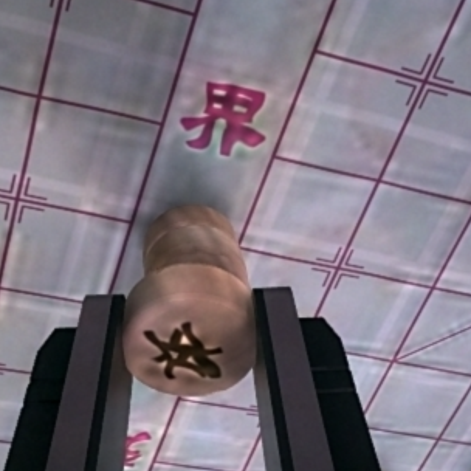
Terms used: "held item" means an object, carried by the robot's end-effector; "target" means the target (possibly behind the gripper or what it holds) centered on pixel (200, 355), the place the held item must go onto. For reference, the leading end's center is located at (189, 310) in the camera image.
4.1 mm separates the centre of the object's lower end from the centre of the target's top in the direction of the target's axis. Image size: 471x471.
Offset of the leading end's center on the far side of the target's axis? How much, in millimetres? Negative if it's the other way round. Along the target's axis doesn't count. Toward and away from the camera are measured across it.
-16
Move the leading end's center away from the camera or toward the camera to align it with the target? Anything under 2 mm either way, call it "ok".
Away
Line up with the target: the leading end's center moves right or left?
Right
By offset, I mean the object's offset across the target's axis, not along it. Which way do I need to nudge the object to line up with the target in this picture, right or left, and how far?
Right, 1 mm
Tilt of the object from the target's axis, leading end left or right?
Right
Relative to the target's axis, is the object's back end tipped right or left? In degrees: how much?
Left, 4°
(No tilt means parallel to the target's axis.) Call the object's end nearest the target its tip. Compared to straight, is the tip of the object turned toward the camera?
Yes
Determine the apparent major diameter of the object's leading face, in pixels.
131 px
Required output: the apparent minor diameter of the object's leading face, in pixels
97 px
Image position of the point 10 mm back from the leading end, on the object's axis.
(190, 352)
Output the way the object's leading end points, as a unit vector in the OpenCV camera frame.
[-0.01, -0.47, 0.88]
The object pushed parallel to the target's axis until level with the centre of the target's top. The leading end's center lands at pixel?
(188, 295)
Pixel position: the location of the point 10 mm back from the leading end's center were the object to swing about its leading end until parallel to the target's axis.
(193, 349)
